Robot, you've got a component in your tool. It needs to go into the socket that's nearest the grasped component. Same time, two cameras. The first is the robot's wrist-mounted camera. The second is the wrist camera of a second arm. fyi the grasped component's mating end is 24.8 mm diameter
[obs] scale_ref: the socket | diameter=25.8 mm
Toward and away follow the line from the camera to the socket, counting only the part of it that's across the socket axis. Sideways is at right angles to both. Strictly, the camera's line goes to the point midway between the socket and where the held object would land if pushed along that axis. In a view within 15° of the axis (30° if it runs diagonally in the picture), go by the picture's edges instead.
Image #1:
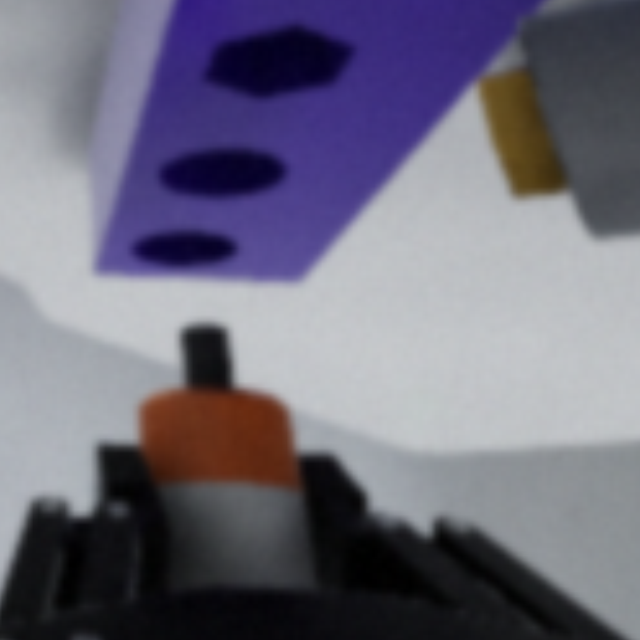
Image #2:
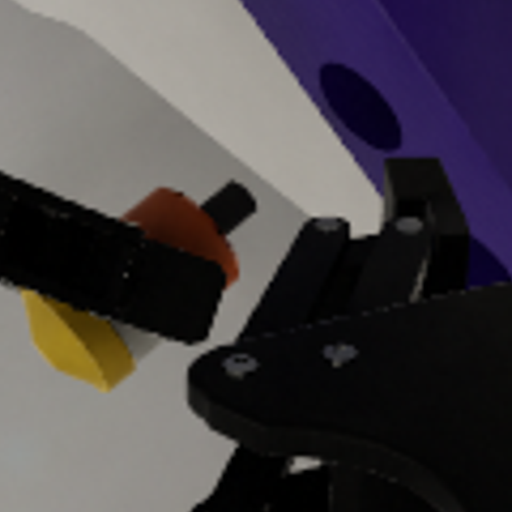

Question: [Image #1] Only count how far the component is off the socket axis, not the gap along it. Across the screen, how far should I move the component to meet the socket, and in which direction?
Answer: 6.9 mm to the right

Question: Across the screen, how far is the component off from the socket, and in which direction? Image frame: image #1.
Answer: 6.9 mm to the left

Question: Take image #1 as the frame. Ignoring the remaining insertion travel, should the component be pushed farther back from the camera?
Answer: Yes.
